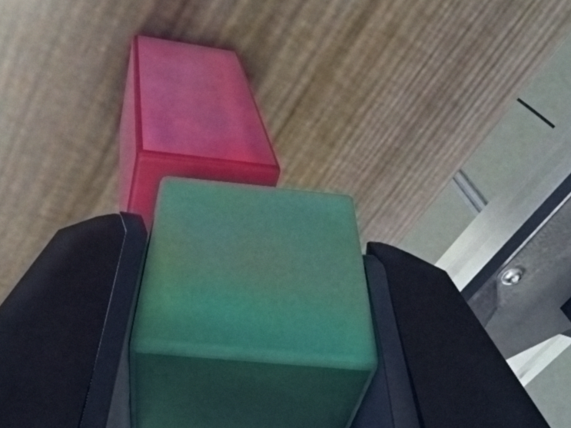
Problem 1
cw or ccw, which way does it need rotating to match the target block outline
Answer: cw

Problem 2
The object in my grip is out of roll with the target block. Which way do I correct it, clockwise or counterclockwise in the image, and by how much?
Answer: Clockwise, by 7°.

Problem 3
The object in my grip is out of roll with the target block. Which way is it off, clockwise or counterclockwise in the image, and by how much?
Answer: Counterclockwise, by 7°.

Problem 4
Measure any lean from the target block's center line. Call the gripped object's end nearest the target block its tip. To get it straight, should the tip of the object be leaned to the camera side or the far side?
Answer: Lean it 5° to the far side.

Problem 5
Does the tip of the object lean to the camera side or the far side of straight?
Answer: It leans to the camera side, by 5°.

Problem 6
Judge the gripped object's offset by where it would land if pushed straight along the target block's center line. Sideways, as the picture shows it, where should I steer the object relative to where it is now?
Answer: Further left

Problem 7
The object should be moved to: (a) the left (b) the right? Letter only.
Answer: a

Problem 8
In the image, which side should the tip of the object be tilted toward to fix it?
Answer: Left

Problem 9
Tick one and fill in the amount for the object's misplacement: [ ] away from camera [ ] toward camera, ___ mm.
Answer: Toward camera, 11.0 mm
